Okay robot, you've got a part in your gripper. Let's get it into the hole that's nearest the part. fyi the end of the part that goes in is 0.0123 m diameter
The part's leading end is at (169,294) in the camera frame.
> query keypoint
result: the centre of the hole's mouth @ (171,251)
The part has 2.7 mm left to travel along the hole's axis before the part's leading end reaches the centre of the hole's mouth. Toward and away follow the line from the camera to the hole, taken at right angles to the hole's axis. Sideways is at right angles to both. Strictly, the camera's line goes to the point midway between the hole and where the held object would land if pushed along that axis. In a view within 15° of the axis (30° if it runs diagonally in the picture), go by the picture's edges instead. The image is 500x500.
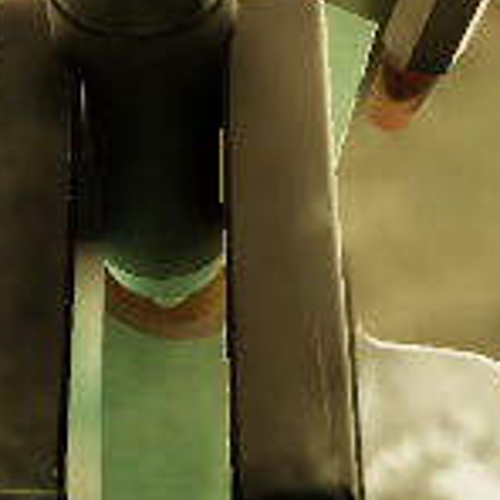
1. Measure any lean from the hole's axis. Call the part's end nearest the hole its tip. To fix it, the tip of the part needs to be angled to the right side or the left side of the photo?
It needs to be angled to the left side.
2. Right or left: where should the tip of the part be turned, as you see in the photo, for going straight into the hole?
left
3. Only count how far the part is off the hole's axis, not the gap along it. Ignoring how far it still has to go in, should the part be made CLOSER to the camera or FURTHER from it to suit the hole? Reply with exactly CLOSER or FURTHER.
FURTHER
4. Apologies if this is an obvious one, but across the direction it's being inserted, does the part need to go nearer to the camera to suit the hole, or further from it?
further
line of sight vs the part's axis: 28 deg
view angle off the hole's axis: 28 deg
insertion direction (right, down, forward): [-0.18, 0.49, 0.86]
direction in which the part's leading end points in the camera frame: [0.09, 0.56, 0.82]
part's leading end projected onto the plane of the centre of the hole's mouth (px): (162,307)
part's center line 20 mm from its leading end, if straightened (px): (228,187)
